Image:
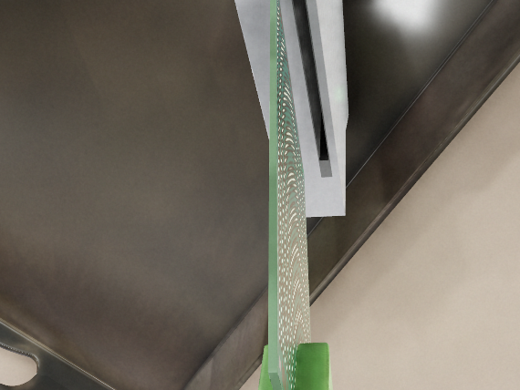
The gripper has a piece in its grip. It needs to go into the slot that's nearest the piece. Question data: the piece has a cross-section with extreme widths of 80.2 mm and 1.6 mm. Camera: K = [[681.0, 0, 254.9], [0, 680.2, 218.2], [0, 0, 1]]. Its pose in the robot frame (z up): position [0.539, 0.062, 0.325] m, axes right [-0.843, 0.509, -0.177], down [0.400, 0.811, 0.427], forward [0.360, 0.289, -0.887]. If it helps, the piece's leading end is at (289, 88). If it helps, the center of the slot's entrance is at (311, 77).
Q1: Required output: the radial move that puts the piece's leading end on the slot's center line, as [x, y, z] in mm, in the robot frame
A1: [-5.8, 3.3, -0.5]

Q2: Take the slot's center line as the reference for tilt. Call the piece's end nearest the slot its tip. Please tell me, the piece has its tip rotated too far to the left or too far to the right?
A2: Too far to the left.

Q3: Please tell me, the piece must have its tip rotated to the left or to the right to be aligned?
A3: To the right.

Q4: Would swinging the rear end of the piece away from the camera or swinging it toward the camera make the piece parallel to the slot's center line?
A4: Away

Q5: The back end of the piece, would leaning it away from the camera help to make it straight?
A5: Yes

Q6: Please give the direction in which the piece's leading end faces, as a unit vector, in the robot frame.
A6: [-0.09, -0.43, -0.90]

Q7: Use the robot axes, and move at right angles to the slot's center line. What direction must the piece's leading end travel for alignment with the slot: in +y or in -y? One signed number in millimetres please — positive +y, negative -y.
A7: 3.3

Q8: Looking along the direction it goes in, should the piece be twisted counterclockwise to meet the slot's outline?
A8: Yes.

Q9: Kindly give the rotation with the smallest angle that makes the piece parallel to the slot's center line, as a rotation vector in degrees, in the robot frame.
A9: [-2, 5, -2]
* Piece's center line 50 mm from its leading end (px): (292, 206)
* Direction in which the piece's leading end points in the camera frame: [0.02, -0.76, 0.64]
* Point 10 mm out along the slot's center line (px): (310, 100)
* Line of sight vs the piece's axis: 39.1°
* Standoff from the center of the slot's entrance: 5.0 mm
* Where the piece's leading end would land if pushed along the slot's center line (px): (290, 77)
